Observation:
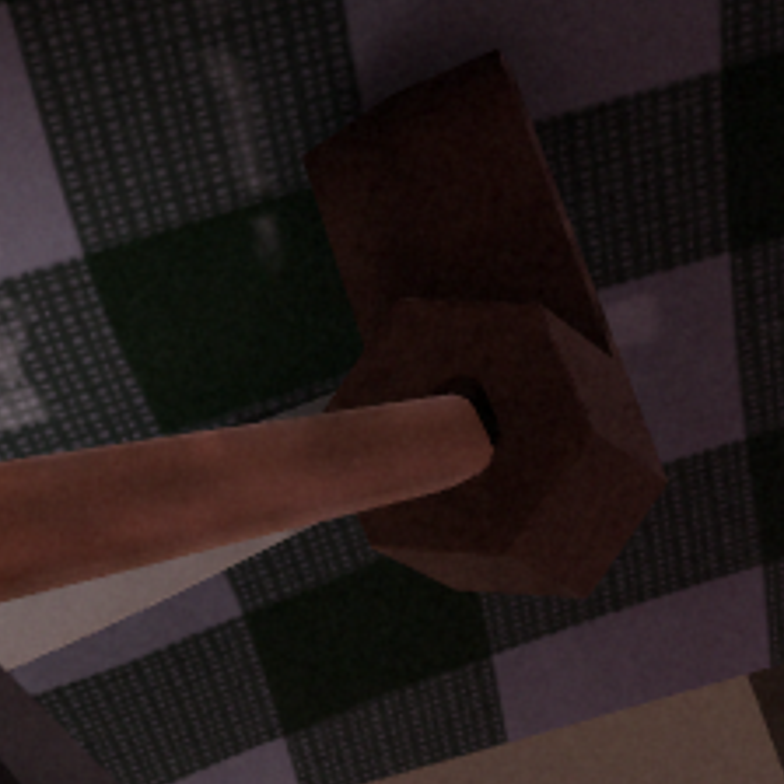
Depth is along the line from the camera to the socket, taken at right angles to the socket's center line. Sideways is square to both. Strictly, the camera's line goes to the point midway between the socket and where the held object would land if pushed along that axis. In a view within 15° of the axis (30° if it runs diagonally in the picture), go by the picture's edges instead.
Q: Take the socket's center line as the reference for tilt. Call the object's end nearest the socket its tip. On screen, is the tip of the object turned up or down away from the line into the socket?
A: up
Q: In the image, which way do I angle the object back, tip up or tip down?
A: Tip down
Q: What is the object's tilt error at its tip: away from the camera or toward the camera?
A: The tip is off by 13° away from the camera.
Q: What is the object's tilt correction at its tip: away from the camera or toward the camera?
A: The tip needs 13° toward the camera.
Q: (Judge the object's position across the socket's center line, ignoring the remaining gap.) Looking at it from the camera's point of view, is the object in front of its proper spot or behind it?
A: front
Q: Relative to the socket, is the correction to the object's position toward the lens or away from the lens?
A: Away from the lens
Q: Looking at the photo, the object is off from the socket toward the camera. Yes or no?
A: Yes
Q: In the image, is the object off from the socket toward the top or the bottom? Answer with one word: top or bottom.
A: bottom
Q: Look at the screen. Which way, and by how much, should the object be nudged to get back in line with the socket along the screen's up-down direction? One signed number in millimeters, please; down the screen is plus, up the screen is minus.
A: -1 mm
